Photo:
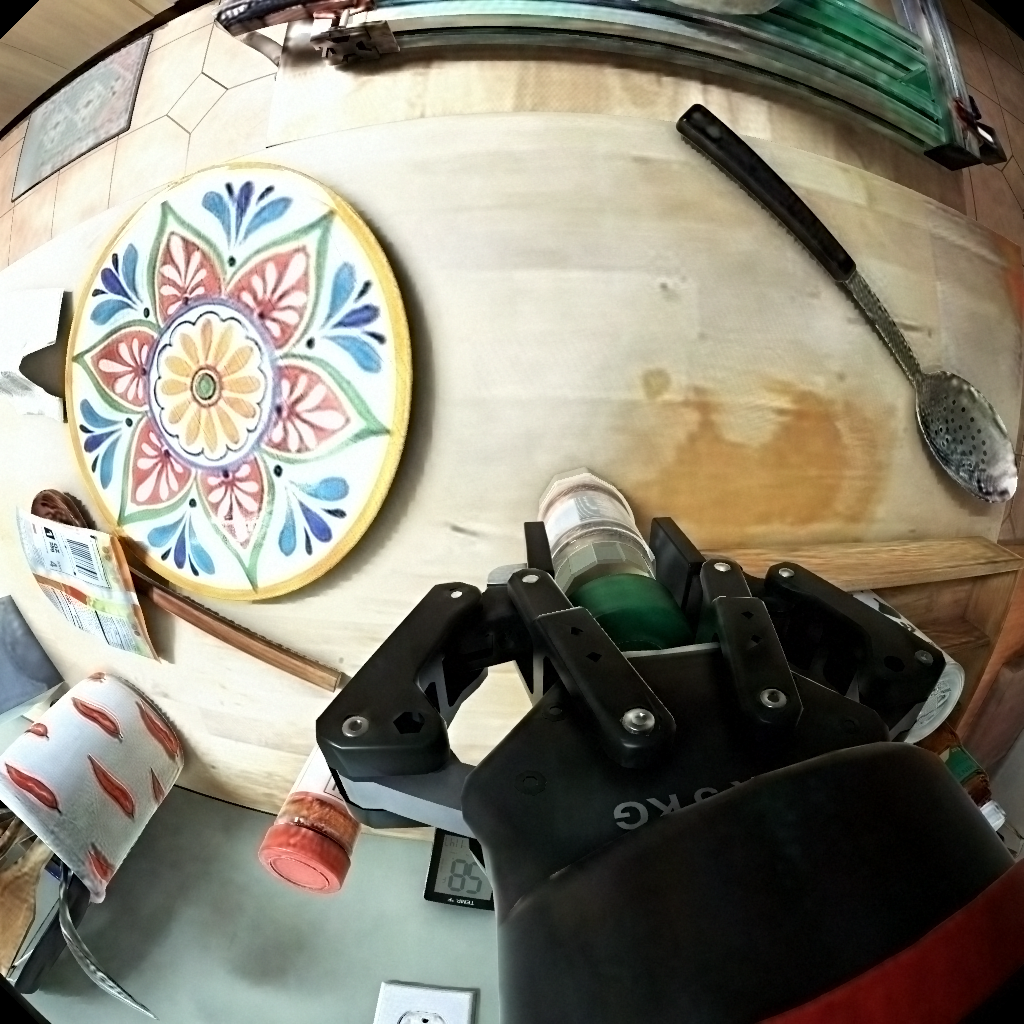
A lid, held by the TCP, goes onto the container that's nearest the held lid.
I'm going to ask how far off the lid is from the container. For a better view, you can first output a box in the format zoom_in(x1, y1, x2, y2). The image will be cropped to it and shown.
zoom_in(450, 490, 690, 730)
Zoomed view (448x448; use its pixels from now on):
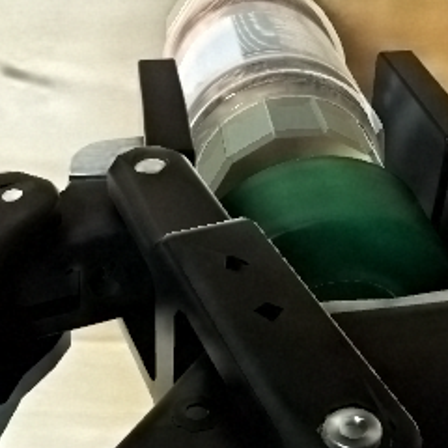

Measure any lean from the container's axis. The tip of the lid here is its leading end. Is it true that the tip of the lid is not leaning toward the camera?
No

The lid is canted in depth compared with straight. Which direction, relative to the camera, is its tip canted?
Toward the camera

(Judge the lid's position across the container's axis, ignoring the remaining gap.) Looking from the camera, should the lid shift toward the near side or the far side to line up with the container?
Near side

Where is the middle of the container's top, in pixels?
(298, 218)

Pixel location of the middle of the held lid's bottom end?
(309, 255)

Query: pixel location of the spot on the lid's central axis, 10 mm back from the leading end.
(321, 295)

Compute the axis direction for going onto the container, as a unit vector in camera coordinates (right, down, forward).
[0.04, -0.30, 0.95]

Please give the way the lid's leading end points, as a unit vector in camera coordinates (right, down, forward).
[-0.01, -0.44, 0.90]

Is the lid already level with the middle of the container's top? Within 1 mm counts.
No

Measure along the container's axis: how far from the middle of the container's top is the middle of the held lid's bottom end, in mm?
8.5 mm

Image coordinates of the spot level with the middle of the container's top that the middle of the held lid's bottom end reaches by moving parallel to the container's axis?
(302, 229)

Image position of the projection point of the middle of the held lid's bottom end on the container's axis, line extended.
(306, 244)
